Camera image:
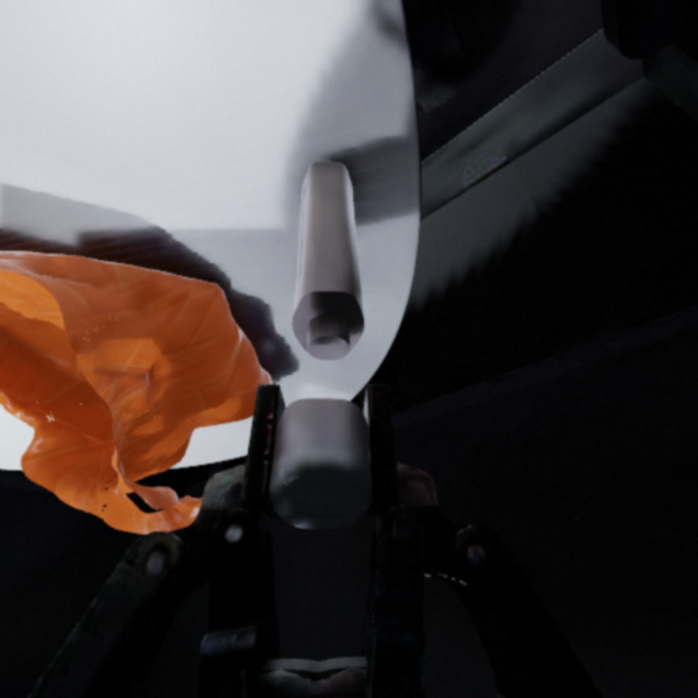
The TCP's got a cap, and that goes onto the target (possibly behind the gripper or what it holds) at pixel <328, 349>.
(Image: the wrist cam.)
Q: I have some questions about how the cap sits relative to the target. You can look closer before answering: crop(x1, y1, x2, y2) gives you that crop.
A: crop(150, 230, 480, 560)
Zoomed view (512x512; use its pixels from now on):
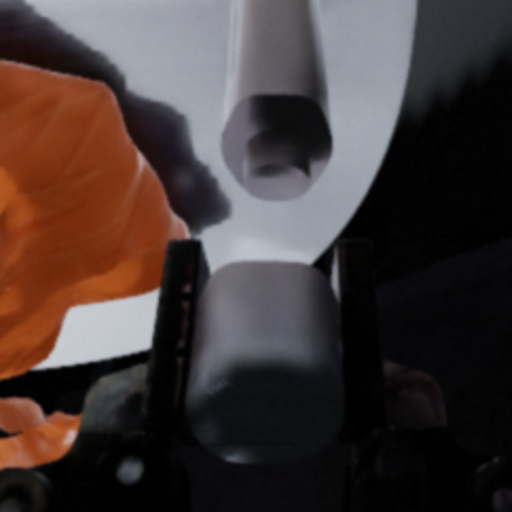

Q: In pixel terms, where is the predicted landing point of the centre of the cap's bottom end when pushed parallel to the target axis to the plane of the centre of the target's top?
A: (270, 165)

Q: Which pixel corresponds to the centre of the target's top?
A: (277, 184)

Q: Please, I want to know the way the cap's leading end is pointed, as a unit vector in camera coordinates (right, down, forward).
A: [-0.02, -0.71, 0.70]

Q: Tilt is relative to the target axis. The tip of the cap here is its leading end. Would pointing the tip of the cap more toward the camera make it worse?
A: No

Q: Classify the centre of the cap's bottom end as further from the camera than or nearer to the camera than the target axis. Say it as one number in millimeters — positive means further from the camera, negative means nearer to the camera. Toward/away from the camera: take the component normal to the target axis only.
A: -8.7

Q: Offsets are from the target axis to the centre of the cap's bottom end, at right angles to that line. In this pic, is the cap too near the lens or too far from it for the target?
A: Too near

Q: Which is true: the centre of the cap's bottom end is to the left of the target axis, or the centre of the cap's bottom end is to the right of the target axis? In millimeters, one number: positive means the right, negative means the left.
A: -1.8

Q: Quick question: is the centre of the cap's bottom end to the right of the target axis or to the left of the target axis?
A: left

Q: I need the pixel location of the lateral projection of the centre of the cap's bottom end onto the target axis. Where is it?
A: (276, 337)

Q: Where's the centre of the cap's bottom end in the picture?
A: (268, 324)
